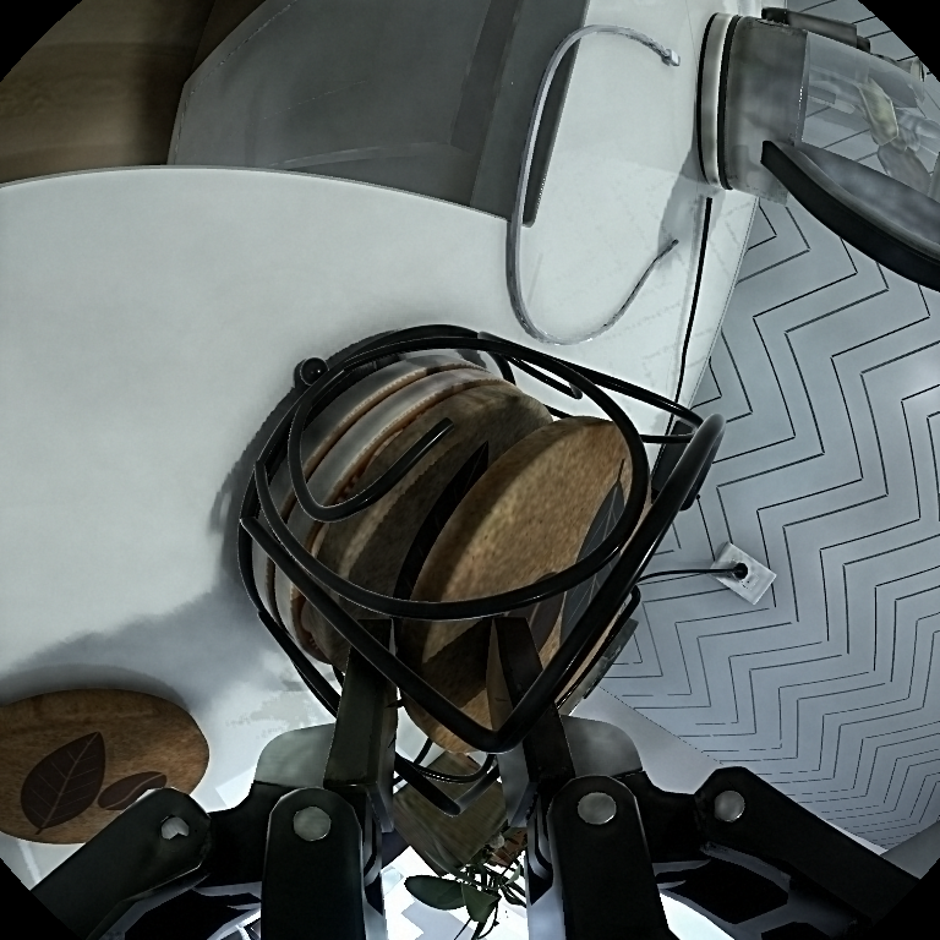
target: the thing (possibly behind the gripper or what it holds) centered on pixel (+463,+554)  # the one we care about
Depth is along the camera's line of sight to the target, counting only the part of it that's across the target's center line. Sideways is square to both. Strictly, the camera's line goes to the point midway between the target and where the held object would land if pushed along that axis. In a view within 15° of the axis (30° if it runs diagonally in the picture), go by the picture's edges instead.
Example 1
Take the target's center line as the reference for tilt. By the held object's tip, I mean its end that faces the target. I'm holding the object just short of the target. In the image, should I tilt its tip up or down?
Up
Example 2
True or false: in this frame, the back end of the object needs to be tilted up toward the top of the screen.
False
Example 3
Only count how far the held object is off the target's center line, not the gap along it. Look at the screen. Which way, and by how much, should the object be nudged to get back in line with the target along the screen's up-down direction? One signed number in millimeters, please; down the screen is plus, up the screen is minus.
+4.3 mm
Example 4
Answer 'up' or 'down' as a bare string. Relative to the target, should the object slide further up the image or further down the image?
down
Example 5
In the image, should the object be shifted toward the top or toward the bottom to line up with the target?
Toward the bottom
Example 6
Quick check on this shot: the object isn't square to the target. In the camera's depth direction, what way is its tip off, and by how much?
Away from the camera, 16°
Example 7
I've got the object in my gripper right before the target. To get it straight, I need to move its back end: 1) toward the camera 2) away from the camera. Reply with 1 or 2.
2
